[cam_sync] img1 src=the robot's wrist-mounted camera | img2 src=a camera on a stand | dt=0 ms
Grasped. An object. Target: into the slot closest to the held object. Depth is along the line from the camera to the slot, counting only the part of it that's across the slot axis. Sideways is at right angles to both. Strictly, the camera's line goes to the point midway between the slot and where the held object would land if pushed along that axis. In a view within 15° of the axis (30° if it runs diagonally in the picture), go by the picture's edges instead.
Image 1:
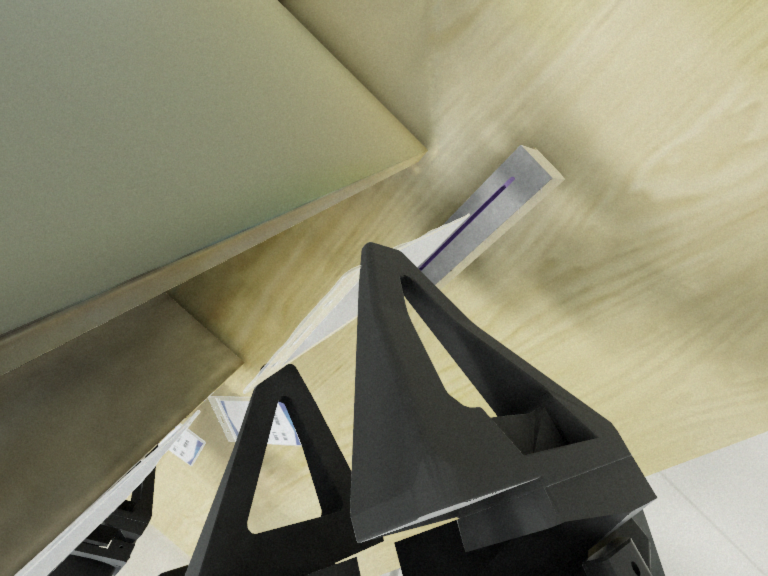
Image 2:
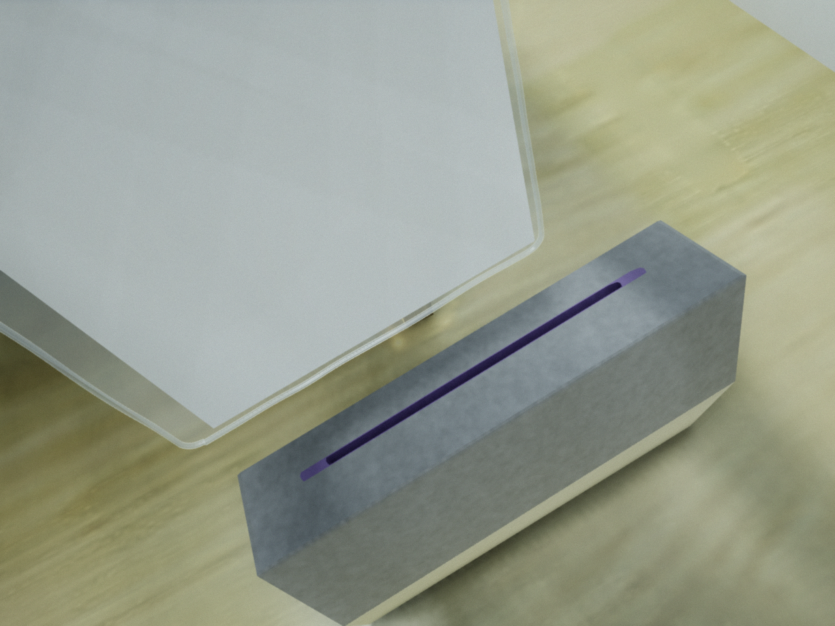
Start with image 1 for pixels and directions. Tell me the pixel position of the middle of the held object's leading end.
[426, 258]
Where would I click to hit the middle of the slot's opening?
[458, 231]
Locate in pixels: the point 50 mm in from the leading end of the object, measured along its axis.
[385, 282]
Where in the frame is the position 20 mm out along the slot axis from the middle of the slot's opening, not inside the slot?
[444, 235]
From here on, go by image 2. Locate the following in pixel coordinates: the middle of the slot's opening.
[475, 370]
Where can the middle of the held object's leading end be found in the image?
[373, 346]
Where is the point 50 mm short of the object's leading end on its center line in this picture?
[221, 116]
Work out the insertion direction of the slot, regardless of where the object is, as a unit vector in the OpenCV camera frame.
[0.34, 0.64, 0.69]
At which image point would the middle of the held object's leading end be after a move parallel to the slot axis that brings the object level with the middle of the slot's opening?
[420, 418]
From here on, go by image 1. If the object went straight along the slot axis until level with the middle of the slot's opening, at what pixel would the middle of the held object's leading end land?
[444, 251]
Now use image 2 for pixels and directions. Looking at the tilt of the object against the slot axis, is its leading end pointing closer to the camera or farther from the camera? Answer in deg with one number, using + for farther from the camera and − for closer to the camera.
6
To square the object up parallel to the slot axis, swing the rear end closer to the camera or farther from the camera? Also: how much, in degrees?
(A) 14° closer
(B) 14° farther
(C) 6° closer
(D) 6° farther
D
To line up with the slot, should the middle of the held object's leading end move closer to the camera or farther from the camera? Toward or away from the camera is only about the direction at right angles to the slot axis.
Farther
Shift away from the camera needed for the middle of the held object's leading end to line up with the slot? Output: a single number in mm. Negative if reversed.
3.9
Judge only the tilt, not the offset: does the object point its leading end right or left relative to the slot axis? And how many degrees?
Left, 1°
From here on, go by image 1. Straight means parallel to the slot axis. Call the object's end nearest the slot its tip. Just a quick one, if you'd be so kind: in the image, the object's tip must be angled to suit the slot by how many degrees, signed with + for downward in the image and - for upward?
+6°
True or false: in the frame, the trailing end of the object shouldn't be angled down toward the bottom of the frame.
True
